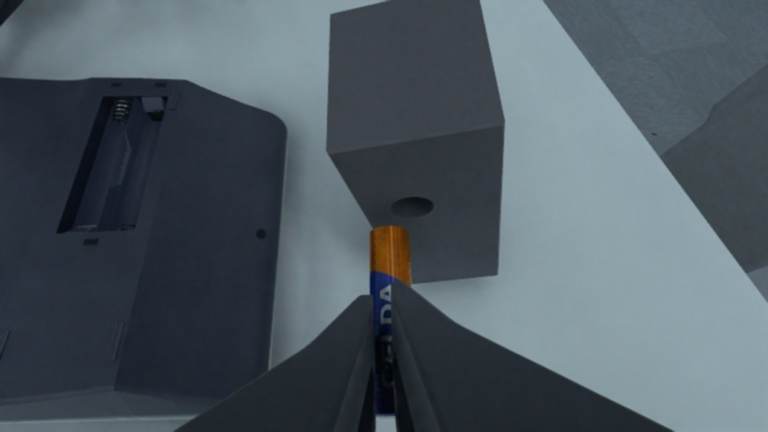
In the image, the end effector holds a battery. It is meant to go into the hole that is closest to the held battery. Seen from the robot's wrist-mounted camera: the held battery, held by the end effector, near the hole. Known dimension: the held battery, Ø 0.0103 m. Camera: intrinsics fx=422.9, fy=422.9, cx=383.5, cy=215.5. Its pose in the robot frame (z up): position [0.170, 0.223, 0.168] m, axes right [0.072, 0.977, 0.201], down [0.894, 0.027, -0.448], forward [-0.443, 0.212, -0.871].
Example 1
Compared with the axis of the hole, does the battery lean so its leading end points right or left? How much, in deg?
Right, 1 degree

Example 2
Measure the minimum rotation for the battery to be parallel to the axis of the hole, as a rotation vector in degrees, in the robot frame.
[0, 0, 1]

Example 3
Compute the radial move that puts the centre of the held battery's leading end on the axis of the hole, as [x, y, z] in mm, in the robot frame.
[0.2, 5.8, 3.2]

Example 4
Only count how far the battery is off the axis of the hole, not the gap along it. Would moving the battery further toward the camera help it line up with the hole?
Yes

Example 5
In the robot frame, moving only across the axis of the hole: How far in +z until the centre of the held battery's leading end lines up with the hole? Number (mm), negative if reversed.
3.2

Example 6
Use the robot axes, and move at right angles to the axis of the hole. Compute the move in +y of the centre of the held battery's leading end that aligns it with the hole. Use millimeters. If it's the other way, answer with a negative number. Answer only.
5.8

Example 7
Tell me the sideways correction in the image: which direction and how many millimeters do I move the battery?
Right, 6.4 mm

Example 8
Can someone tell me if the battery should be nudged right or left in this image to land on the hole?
It should be nudged right.

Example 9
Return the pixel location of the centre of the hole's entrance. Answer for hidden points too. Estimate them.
[411, 207]

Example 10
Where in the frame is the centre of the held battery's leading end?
[388, 229]

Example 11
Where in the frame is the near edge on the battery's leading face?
[387, 220]

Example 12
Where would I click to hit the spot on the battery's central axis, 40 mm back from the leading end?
[394, 395]

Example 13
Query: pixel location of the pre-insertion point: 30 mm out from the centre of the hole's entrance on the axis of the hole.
[420, 322]

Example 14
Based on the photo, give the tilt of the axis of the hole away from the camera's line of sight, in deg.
62 degrees

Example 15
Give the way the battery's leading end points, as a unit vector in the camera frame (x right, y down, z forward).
[-0.02, -0.89, 0.45]

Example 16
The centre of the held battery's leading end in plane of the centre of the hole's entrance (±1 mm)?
No

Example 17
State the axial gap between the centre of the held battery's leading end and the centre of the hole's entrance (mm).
5.1 mm

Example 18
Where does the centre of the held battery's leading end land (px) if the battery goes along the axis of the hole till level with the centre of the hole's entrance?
[388, 211]

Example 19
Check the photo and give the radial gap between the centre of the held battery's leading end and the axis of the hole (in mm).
6.6 mm
